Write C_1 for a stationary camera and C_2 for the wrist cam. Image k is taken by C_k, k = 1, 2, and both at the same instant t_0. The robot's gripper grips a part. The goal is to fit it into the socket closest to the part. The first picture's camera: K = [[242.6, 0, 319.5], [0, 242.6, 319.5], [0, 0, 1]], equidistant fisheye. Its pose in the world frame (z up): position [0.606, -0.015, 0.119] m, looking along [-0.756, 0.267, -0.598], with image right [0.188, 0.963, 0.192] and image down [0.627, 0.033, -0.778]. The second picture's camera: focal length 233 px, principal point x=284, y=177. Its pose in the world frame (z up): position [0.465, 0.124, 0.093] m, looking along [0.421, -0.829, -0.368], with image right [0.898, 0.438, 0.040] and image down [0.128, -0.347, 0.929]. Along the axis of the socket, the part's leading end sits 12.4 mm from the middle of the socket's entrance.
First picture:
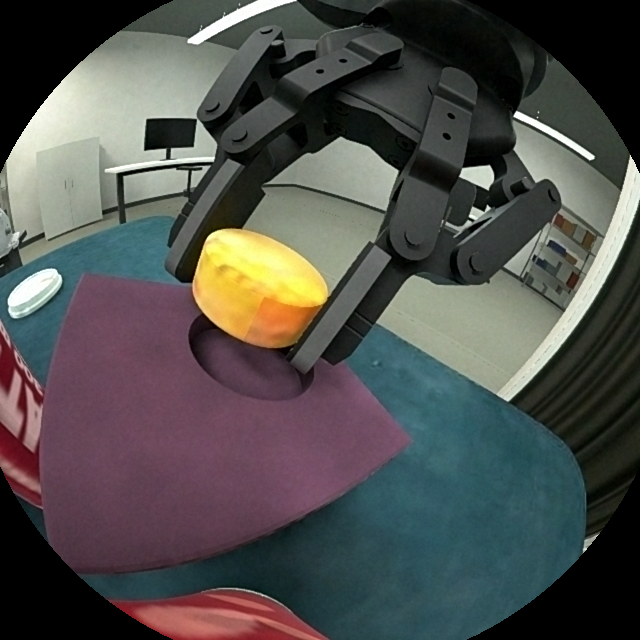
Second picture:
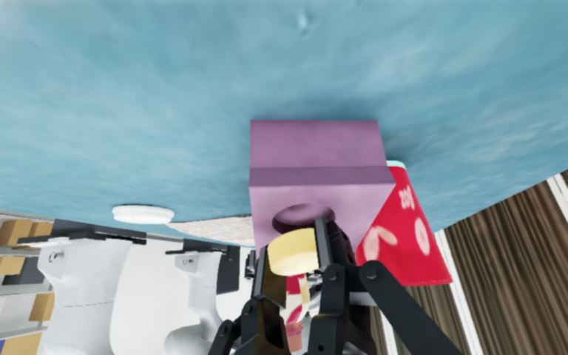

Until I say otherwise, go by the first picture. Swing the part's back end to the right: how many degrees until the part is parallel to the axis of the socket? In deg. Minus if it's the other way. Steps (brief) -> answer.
Leading end at x=251, y=303
10 mm back along its center line: x=264, y=277
If it were straight, that would be at x=263, y=275
The difference has a component of 1.4 px to the right
At about 3.35 px/mm, that's 1.4 / 3.35 = 0.4 mm
Its back end leans asin(0.4 / 10) = 2° that way, so its leading end points to the left
=> -2
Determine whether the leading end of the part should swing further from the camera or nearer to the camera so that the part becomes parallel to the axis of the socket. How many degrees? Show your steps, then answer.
If it were straight, the part would be seen about 64° from end-on
It's seen about 56° from end-on
Its back end leans 64 - 56 = 8° nearer to the camera, so its leading end points further from the camera
=> 8° nearer
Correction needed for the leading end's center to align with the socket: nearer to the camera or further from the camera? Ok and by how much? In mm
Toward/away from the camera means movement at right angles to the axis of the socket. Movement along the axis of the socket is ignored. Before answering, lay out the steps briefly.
The first picture: leading end at x=251, y=303, socket at x=254, y=346
The second picture: leading end at x=296, y=240, socket at x=303, y=221
Let g be the gap along the axis, d the offset away from the first picture's camera, and s the offset to the right in the first picture
s ≈ -6.5 mm
In the first picture it looks 11.9 mm out along the axis: 0.82 g + 0.57 d + 0.03 s = 11.9
In the second picture it looks 11.8 mm out along the axis: 0.86 g - 0.36 d - 0.36 s = 11.8
Solving: g = 12.4 mm, d = 3.4 mm
=> 3.4 mm nearer
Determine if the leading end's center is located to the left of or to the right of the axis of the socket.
left
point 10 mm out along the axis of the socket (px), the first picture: x=265, y=322
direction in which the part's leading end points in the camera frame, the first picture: [-0.51, 0.71, 0.49]
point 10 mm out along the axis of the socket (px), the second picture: x=305, y=234
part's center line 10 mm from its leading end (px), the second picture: x=299, y=255
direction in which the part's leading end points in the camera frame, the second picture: [-0.20, -0.76, 0.62]
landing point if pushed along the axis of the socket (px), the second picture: x=294, y=224
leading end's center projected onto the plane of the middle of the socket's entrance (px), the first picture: x=239, y=333
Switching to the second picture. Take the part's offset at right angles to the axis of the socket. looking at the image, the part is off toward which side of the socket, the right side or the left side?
the left side
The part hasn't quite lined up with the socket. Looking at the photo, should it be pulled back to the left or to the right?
It should be pulled back to the right.
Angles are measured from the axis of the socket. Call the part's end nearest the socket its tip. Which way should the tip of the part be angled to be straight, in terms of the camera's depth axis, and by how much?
Away from the camera, 4°
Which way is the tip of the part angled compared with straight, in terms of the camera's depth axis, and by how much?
Toward the camera, 4°
